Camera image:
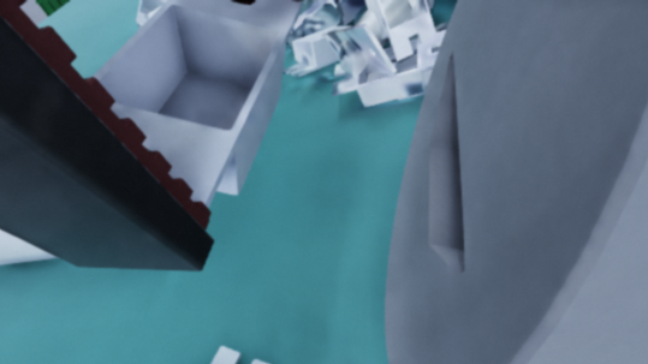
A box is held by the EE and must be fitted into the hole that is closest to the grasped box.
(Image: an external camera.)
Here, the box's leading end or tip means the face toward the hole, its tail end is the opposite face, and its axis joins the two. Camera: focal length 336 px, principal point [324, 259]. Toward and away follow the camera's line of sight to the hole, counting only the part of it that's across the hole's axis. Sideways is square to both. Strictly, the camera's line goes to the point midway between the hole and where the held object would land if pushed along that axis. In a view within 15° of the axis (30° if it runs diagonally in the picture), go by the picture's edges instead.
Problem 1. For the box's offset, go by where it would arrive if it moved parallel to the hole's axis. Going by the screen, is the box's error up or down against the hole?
The error is up on the screen.

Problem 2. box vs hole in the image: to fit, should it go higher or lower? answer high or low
low

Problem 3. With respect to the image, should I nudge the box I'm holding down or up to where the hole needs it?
down

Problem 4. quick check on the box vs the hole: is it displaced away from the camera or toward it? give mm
toward the camera, 6.1 mm
